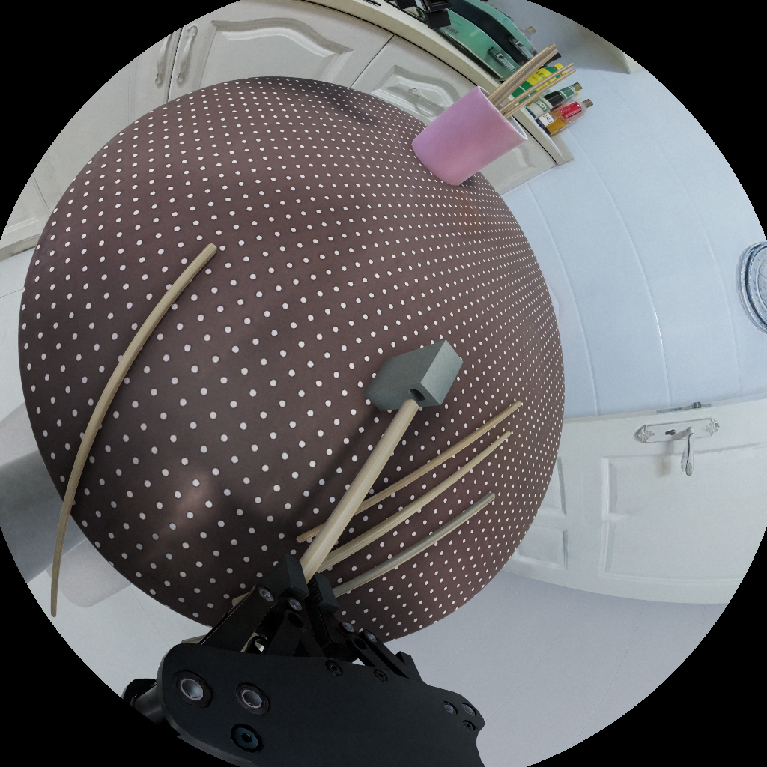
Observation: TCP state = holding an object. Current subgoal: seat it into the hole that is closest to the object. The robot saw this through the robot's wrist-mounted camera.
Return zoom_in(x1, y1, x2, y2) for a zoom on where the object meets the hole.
zoom_in(360, 350, 460, 450)
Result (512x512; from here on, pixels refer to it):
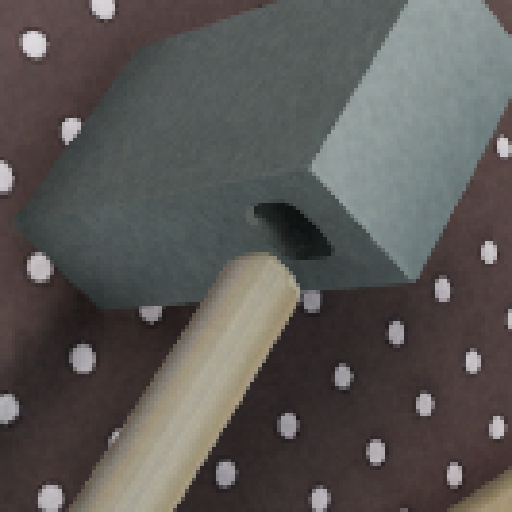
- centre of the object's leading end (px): (270, 270)
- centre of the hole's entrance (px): (287, 231)
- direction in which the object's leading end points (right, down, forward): [0.49, -0.67, 0.56]
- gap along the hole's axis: 6 mm
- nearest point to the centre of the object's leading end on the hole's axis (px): (258, 280)
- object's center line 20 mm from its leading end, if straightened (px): (164, 443)
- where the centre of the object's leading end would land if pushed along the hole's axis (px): (300, 220)

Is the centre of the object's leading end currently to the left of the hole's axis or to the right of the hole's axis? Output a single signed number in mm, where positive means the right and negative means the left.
0

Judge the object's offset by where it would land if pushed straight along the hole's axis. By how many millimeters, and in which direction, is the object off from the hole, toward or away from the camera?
3 mm toward the camera

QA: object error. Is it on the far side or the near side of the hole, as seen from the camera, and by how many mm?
Near side, 3 mm

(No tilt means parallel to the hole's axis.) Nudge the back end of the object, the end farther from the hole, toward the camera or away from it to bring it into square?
Away from it

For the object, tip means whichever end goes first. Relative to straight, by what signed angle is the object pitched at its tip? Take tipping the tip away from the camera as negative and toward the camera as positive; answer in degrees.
-7°
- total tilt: 7°
